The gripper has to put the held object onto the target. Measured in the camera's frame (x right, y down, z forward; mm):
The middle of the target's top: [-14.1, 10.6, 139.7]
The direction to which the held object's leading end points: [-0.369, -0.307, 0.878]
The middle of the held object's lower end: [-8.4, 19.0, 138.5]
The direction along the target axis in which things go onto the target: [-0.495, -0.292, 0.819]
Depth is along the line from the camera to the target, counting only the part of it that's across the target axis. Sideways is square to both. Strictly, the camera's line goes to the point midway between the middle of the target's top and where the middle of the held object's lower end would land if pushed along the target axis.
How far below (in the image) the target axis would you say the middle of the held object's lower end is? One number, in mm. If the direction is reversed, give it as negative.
2.6
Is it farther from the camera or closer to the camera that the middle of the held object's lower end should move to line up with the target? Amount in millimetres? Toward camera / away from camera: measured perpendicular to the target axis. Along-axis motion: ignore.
7.6 mm closer
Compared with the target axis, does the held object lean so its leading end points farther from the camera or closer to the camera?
farther
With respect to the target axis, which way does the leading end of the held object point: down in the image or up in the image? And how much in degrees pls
6 deg up
